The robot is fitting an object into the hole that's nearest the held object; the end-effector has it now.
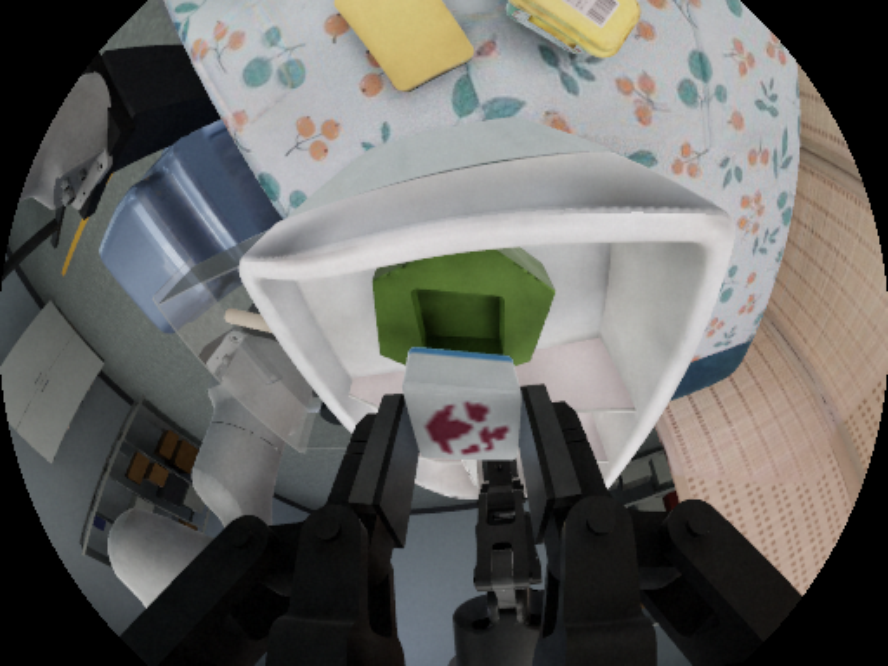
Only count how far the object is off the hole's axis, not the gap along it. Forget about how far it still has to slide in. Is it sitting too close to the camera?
No

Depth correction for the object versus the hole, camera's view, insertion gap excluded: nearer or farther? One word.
nearer

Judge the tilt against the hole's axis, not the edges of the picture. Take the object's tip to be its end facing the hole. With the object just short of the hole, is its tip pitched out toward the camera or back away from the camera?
Back away from the camera

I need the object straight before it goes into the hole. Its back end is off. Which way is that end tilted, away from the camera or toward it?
Toward the camera.

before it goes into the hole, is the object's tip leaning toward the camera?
no
